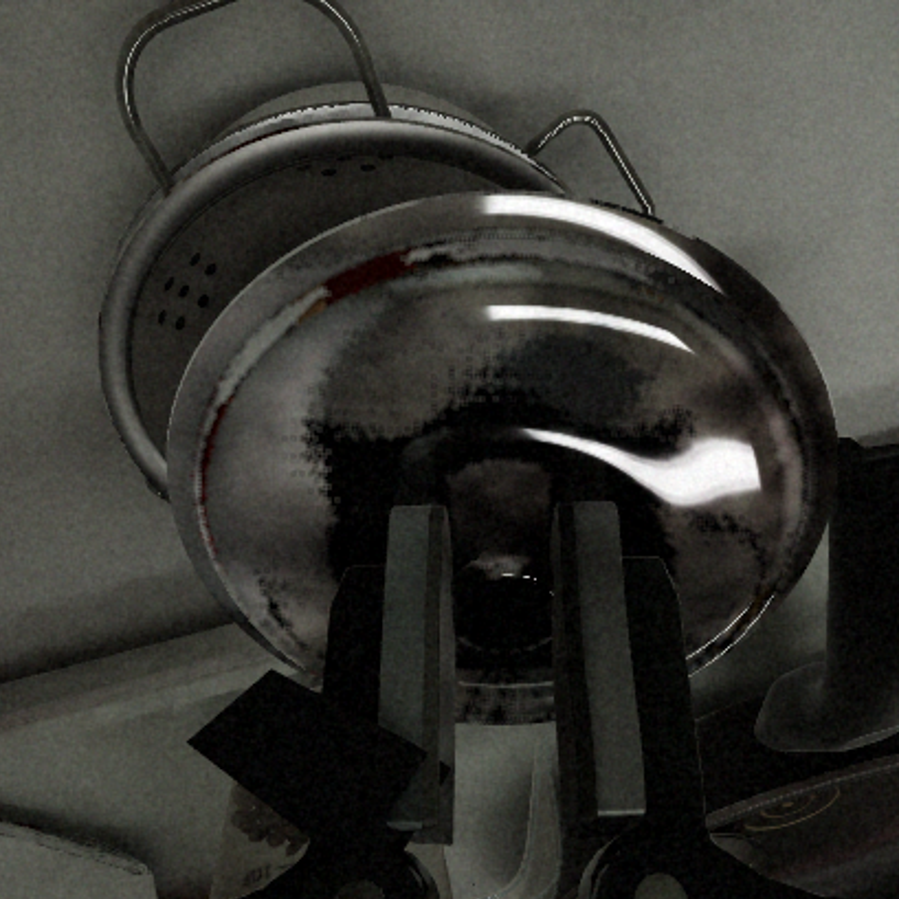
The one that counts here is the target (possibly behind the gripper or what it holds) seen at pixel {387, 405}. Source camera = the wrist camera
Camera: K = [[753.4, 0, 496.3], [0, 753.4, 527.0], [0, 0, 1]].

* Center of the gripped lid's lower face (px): (503, 526)
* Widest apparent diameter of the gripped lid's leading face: 669 px
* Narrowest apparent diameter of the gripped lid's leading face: 529 px
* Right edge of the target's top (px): (644, 368)
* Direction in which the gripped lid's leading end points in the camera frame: [-0.01, -0.65, 0.76]
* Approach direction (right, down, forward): [-0.15, -0.70, 0.70]

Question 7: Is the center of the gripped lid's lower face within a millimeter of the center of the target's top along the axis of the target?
No
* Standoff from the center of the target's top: 40.6 mm
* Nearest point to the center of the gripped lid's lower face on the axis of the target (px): (400, 559)
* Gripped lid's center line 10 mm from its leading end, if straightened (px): (514, 575)
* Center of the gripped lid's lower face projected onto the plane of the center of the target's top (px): (469, 376)

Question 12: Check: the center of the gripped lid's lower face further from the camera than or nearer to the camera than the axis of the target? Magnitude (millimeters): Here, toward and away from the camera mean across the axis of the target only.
3.8 mm nearer

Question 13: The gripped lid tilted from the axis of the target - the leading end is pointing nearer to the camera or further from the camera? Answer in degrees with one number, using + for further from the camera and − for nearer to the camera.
4.9

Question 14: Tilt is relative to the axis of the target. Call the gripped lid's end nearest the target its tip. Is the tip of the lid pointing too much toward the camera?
No

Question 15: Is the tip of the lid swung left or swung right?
It's swung right.
